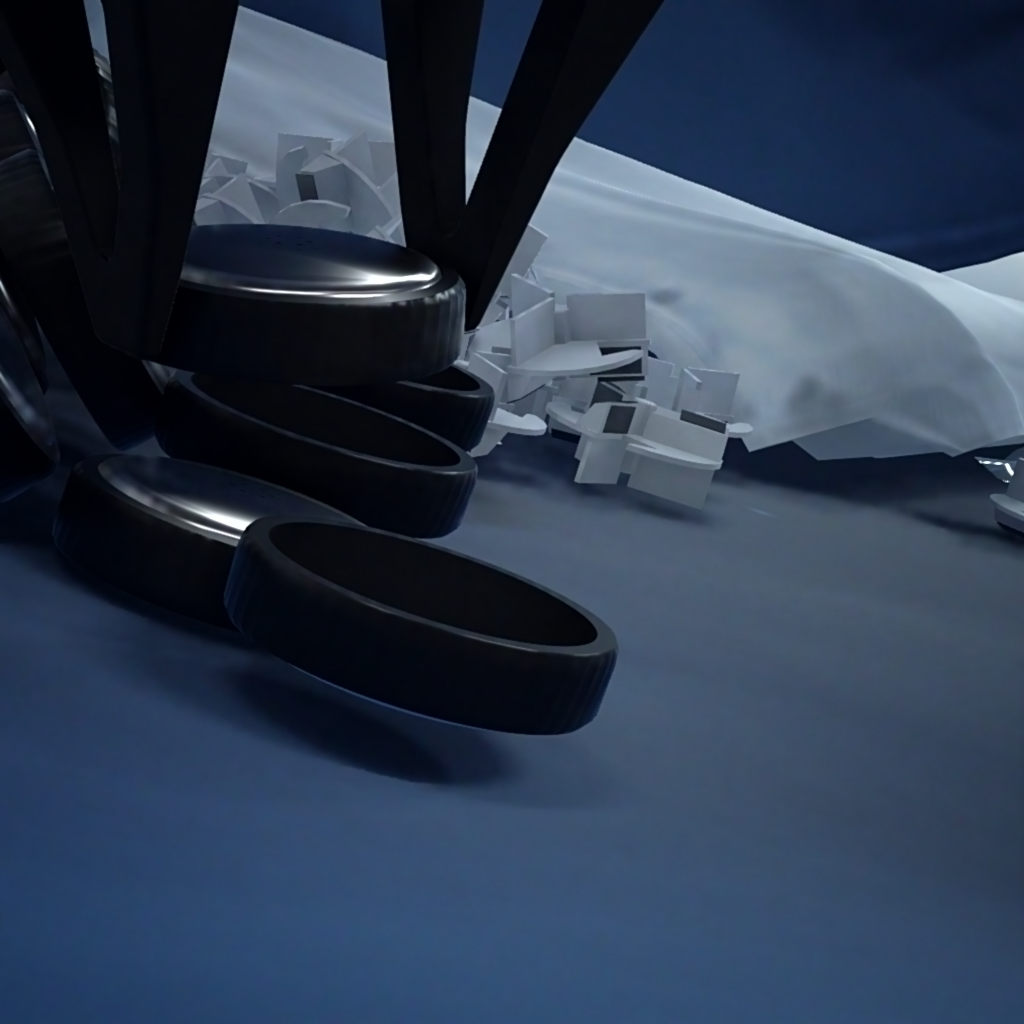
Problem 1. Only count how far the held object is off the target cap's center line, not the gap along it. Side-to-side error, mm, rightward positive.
-2.5 mm

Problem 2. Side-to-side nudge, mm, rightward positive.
2.5 mm

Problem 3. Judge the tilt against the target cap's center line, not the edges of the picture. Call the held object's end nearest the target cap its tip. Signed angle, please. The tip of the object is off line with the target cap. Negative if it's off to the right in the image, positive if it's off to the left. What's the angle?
-13°

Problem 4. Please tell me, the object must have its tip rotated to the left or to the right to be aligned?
To the left.

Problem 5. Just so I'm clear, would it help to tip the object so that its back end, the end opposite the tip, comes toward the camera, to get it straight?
No

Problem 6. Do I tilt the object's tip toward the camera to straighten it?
Yes.

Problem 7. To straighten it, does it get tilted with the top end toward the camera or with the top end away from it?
Top away

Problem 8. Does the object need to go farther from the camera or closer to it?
Closer to the camera, by 2.0 mm.

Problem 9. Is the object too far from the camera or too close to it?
Too far from the camera, by 2.0 mm.

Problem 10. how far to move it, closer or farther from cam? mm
closer, 2.0 mm
